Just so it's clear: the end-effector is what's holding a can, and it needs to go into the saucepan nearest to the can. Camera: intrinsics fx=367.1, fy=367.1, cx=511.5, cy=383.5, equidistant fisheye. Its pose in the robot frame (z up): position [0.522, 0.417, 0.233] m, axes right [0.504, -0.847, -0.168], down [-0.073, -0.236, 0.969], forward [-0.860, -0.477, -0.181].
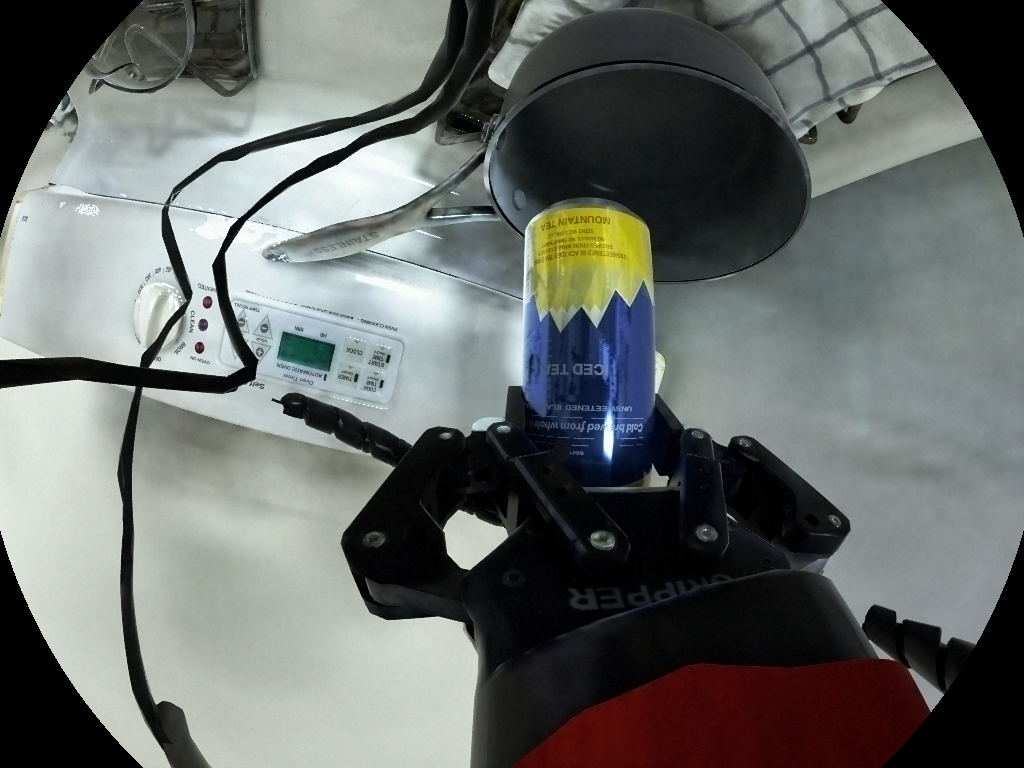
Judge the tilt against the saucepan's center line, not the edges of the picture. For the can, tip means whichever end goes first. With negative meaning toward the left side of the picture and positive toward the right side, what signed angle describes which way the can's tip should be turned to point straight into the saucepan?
+6°
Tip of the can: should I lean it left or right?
Right.
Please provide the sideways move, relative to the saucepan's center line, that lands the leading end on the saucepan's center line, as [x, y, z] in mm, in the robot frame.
[17.2, -25.5, 0.0]
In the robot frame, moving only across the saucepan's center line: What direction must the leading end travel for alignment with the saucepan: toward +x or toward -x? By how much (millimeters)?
+x, 17 mm
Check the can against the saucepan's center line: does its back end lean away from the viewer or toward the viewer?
away
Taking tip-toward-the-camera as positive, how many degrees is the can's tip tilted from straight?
10 degrees
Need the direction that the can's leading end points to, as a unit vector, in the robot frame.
[0.05, 0.19, -0.98]
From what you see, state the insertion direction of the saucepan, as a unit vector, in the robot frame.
[0.00, 0.00, -1.00]
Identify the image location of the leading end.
(586, 222)
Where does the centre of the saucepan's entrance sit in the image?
(650, 205)
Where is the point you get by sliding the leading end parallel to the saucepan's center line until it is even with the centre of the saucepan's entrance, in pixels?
(589, 193)
